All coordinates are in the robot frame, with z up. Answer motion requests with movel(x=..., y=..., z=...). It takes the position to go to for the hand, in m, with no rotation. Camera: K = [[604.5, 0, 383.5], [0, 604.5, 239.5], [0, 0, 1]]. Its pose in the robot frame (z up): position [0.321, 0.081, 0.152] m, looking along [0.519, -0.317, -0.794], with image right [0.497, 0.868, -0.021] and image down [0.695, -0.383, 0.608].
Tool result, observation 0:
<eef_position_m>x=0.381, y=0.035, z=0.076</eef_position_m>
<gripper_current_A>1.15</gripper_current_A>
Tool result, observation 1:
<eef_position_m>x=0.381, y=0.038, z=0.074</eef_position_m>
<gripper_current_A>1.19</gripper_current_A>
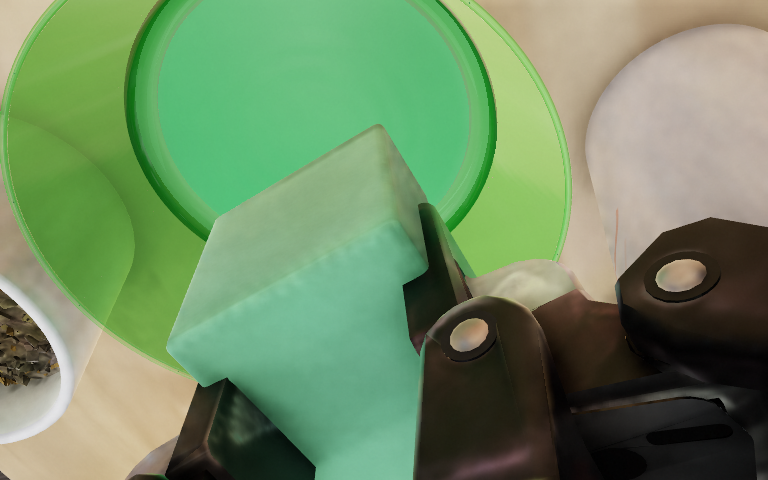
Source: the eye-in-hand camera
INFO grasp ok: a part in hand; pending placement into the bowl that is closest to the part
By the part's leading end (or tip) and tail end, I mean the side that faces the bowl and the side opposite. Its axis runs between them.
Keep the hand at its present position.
movel(x=0.381, y=0.038, z=0.074)

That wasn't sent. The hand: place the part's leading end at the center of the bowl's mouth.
movel(x=0.360, y=0.024, z=0.062)
